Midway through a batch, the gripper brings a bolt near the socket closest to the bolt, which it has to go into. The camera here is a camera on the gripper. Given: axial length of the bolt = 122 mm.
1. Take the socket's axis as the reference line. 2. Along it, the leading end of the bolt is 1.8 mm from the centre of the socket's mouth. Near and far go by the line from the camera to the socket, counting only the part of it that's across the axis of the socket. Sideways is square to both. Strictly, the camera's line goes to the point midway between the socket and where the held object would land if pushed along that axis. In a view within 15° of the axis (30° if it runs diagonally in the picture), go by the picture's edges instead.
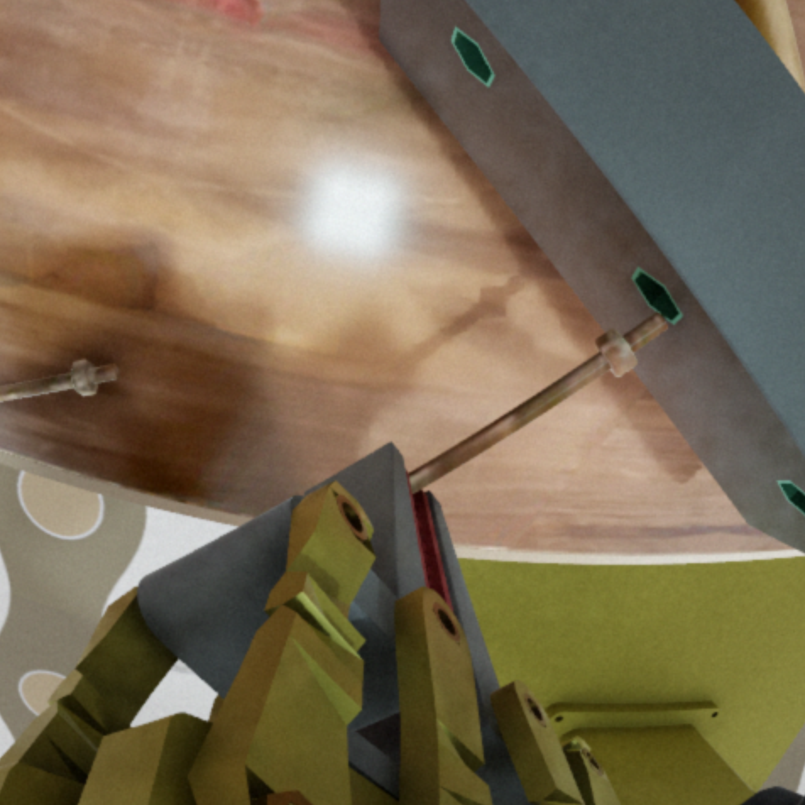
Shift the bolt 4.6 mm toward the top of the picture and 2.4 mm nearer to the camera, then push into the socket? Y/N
No. Tilt the bolt's tail end 6.4 degrees toward the bottom of the picture and 5.6 degrees nearer to the camera, pivoting on its leading end. Then make that move, and guide it straight in.
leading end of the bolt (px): [662, 320]
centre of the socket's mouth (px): [656, 296]
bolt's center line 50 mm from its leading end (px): [466, 450]
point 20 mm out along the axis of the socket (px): [587, 357]
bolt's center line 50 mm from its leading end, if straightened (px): [480, 473]
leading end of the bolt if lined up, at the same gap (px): [650, 301]
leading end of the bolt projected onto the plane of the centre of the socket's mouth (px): [667, 314]
